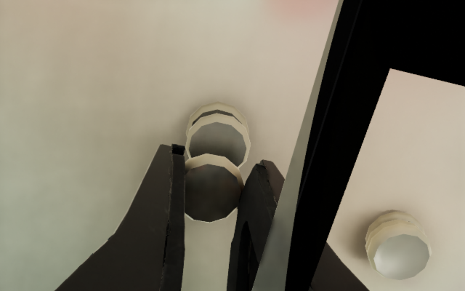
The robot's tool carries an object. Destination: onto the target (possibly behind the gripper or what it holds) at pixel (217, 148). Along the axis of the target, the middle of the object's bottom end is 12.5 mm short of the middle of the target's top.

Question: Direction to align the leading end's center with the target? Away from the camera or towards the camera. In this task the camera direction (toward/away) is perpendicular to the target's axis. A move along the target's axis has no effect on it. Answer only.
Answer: Towards
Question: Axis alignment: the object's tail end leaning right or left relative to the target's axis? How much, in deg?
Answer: Right, 6°
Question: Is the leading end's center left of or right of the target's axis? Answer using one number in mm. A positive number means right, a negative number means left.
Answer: -1.3
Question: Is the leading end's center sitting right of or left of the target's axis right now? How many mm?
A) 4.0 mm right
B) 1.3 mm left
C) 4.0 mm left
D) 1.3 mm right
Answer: B
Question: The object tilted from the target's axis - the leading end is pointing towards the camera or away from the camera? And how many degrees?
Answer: Away, 2°
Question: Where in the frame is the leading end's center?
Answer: [207, 184]
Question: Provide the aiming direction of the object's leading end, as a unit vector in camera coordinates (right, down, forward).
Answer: [-0.09, -0.36, 0.93]
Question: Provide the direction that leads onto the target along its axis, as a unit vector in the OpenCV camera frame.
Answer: [0.02, -0.39, 0.92]
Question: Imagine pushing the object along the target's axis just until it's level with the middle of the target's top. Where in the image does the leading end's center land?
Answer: [210, 161]
